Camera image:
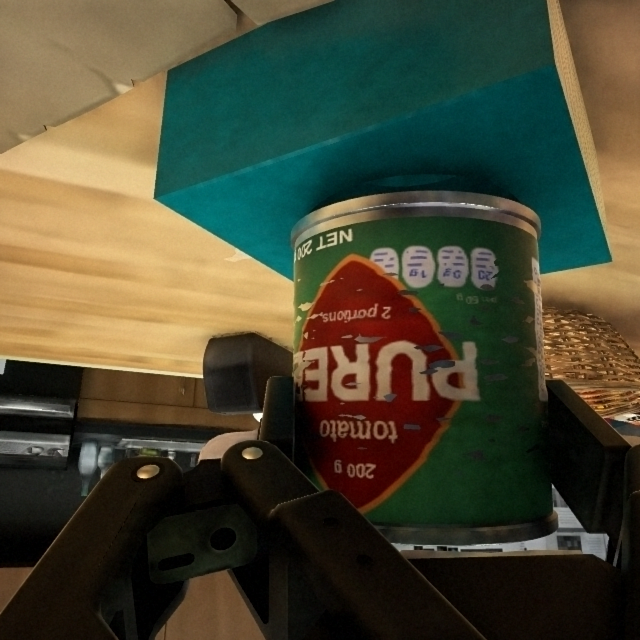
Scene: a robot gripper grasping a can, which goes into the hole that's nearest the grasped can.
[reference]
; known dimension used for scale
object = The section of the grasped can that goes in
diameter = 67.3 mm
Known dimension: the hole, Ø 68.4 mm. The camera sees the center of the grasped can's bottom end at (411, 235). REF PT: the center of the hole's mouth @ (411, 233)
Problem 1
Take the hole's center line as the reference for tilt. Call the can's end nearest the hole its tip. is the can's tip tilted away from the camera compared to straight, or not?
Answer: no
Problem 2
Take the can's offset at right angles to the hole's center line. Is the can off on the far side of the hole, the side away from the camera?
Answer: No
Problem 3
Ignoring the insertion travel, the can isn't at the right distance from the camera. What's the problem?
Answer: It's too close to the camera.
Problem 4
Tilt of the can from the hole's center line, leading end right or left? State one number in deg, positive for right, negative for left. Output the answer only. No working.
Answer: +1
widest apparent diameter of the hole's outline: 225 px
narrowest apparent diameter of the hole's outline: 99 px
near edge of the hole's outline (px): (409, 174)
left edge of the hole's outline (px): (304, 239)
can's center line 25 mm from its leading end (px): (413, 323)
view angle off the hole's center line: 64°
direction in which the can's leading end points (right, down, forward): [0.01, -0.99, 0.16]
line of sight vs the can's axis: 73°
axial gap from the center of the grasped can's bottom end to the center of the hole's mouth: 10 mm
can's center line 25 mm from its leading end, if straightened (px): (415, 320)
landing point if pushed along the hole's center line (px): (410, 204)
